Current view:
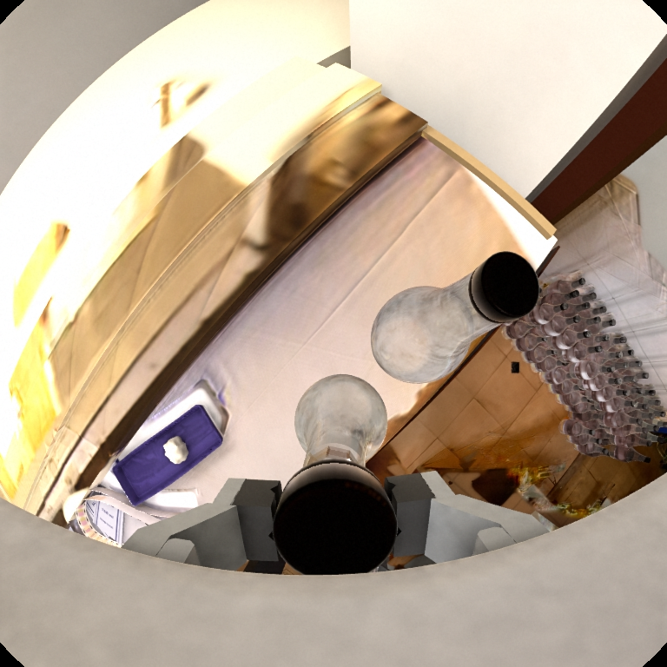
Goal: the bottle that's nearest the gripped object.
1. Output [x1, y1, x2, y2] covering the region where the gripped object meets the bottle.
[220, 360, 450, 590]
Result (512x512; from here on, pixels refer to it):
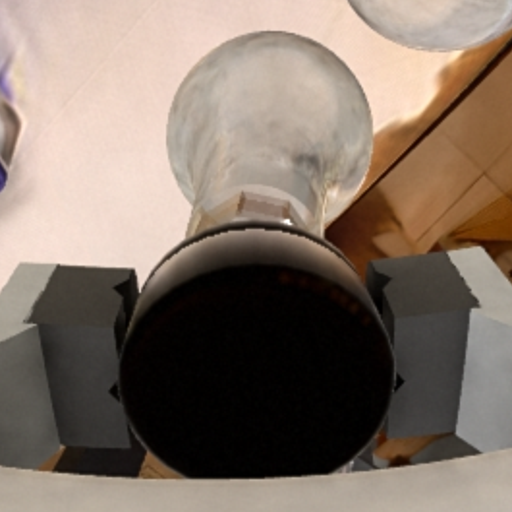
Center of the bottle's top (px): (249, 271)
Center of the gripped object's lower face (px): (253, 327)
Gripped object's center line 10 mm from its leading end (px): (255, 363)
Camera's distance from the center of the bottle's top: 13.0 cm
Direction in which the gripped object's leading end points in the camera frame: [-0.02, 0.11, 0.99]
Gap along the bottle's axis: 38.2 mm
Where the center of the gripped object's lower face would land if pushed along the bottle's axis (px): (265, 239)

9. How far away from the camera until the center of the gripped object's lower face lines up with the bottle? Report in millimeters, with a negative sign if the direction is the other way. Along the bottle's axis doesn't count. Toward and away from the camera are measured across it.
6.7

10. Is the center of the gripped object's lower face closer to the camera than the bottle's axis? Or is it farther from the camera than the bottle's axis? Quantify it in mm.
6.7 mm closer

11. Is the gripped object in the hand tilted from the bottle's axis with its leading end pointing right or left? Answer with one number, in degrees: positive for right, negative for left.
-4.5

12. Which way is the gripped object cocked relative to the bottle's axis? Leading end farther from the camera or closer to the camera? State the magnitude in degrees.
0.1° closer

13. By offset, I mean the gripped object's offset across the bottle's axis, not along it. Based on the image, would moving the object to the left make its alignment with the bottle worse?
No

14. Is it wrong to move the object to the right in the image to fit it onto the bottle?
Yes
